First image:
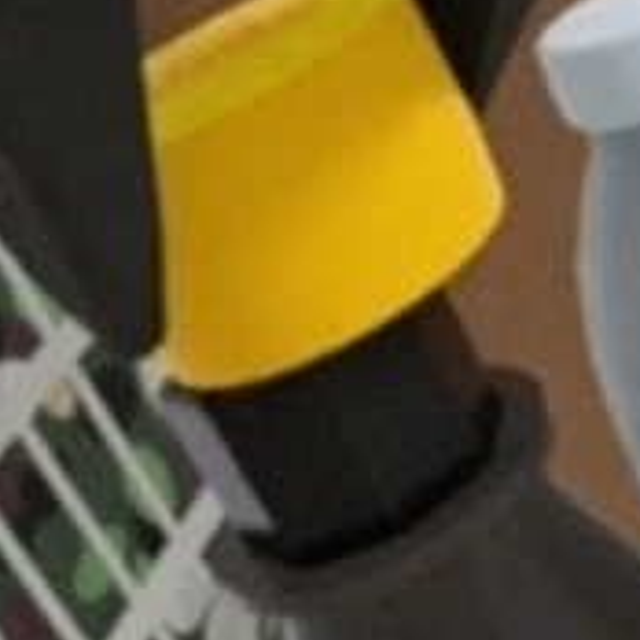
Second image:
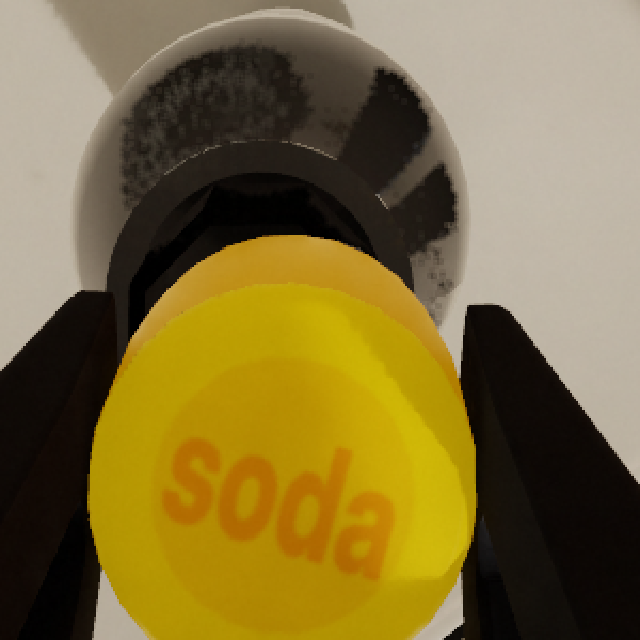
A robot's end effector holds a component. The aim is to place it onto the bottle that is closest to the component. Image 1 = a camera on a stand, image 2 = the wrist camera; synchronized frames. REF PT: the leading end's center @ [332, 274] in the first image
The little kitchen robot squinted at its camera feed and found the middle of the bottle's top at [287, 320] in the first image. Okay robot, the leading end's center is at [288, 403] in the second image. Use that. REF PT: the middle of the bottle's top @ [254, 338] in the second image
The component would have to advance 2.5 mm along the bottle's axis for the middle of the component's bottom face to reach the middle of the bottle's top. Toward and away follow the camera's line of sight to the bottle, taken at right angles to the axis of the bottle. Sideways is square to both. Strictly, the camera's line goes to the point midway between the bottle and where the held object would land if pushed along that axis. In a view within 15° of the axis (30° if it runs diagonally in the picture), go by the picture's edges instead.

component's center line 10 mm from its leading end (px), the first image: [270, 159]
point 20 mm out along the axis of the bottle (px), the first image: [163, 92]
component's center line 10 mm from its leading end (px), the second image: [285, 446]
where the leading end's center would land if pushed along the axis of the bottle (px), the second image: [289, 395]
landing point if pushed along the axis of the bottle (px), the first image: [347, 302]

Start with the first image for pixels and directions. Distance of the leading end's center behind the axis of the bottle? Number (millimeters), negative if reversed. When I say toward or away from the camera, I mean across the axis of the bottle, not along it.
-3.2

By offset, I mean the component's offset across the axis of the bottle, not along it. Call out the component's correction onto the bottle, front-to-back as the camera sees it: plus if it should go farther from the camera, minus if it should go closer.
+3.2 mm

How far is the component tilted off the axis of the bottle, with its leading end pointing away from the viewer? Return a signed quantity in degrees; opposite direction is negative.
1.1

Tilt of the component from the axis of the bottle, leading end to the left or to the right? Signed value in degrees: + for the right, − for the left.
0.4

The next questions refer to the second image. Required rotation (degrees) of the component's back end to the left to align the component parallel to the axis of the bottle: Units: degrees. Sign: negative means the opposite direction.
-0.7
